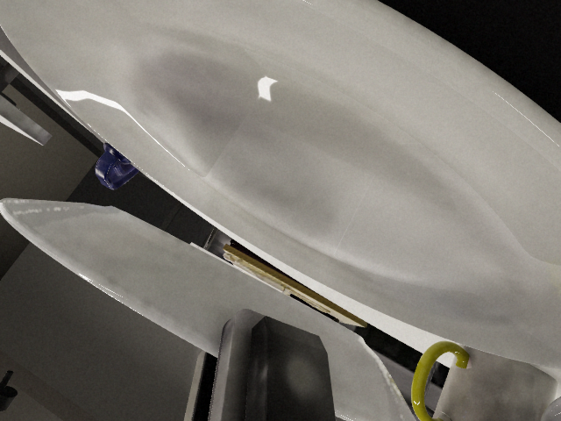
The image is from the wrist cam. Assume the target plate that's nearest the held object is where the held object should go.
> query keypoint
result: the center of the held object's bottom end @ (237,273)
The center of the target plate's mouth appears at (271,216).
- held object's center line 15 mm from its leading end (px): (223,301)
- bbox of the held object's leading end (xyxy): [108, 203, 365, 339]
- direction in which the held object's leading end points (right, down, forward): [0.45, -0.86, 0.24]
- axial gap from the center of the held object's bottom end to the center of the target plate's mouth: 29.8 mm
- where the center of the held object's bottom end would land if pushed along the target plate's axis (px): (266,222)
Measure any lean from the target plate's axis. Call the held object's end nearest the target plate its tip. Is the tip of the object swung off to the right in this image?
No.
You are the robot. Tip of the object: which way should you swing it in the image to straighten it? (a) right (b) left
a
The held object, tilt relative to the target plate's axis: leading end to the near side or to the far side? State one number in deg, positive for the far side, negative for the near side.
-1
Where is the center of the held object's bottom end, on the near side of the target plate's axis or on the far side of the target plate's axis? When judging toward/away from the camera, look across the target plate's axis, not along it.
far side
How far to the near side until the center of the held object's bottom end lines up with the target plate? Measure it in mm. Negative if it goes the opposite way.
17.0
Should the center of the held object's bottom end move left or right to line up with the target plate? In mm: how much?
0.4 mm right
